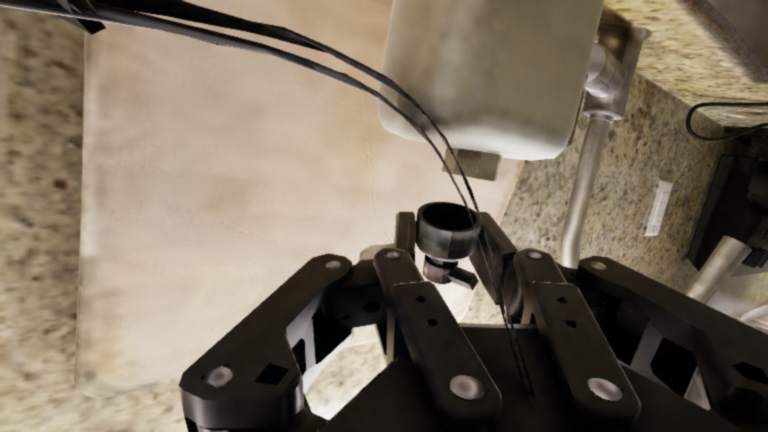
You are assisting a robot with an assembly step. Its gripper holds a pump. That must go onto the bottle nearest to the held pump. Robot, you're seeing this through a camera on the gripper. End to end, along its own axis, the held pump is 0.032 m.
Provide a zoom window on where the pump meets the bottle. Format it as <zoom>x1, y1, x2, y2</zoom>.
<zoom>370, 150, 560, 340</zoom>
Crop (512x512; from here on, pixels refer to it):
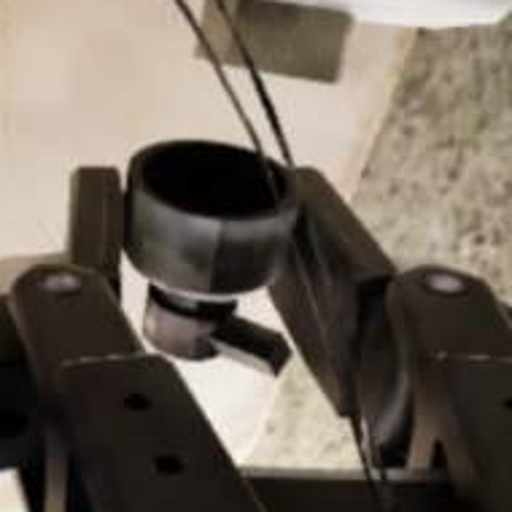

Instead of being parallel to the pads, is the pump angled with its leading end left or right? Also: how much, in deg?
Right, 2.7°

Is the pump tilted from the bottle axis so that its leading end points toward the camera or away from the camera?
Toward

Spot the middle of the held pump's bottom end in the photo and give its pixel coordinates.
(214, 174)

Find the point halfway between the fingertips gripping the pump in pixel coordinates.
(192, 218)

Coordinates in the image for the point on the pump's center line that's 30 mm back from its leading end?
(185, 332)

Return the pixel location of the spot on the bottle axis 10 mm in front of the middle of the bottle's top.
(250, 144)

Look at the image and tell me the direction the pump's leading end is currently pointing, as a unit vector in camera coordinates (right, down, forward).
[0.07, -0.85, -0.53]

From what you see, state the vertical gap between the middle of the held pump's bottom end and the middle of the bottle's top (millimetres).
16.6 mm

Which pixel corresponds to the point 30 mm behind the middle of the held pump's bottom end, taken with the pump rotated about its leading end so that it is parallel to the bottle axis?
(173, 367)

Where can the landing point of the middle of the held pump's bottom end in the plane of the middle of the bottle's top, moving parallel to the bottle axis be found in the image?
(237, 62)
